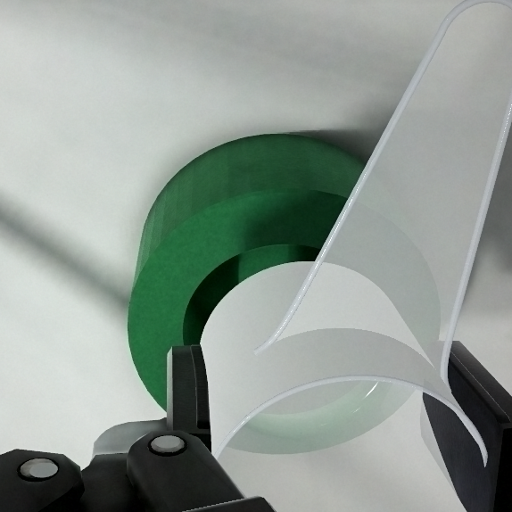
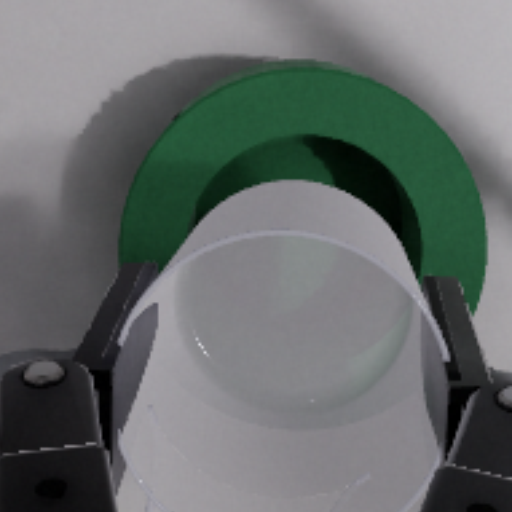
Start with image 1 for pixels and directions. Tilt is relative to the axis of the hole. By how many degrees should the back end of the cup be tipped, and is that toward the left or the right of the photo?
4°, toward the left.
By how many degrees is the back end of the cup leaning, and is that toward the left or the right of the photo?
4°, toward the right.
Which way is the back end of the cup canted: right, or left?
It's canted right.
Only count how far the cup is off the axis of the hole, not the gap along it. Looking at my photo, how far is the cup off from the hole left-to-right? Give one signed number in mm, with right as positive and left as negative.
+3 mm
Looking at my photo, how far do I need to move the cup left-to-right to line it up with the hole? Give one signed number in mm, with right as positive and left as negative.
-3 mm
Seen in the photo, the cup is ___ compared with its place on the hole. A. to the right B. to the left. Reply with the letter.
A
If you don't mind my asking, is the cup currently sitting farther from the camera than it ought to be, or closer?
closer
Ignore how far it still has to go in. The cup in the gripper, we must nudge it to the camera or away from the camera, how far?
Away from the camera, 4 mm.
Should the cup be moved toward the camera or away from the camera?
away from the camera
